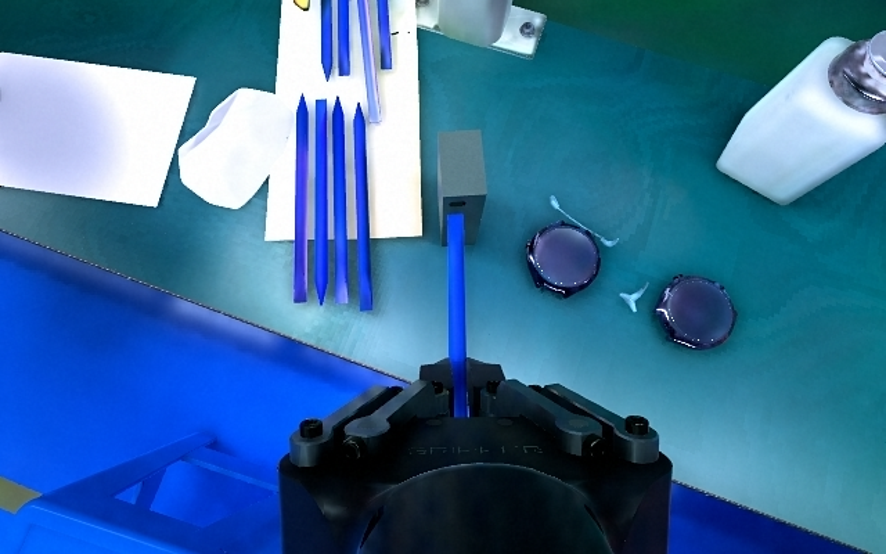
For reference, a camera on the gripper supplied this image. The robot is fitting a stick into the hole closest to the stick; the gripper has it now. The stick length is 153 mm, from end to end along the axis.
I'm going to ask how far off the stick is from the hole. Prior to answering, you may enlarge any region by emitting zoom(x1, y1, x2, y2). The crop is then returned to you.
zoom(370, 140, 510, 280)
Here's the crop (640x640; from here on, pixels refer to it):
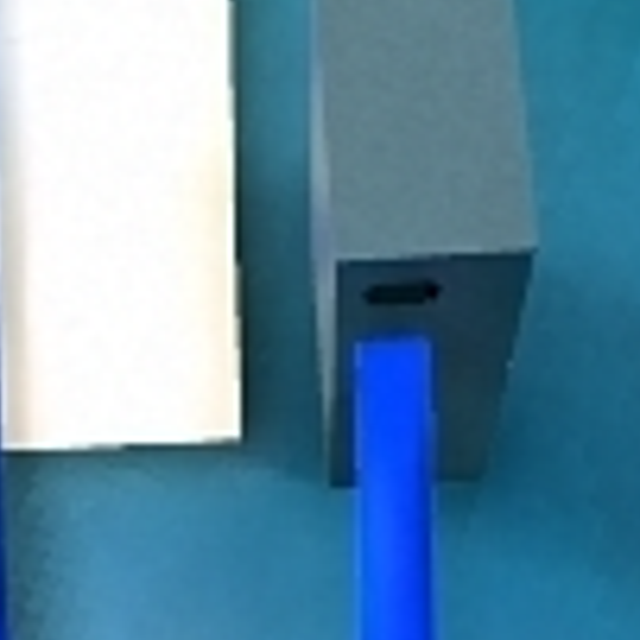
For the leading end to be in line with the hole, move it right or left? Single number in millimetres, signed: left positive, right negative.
-1.4
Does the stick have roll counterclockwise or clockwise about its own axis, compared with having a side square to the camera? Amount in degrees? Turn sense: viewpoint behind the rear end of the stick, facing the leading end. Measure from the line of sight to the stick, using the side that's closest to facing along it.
Can't tell exactly from this view: somewhere between 0° and 40° counterclockwise. A closer look or another angle would help.
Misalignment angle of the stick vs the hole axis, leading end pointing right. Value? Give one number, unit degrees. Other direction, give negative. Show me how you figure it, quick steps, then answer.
Leading end at (393, 341)
30 mm back along its center line: (397, 589)
If it were straight, that would be at (414, 595)
The difference has a component of 16.7 px left
At about 9.16 px/mm, that's 16.7 / 9.16 = 1.8 mm
Its rear end leans asin(1.8 / 30) = 3° that way, so its leading end points right
Answer: 3
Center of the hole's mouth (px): (402, 293)
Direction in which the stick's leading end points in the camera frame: [0.00, -0.94, 0.33]
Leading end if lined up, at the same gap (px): (407, 360)
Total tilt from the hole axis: 6°
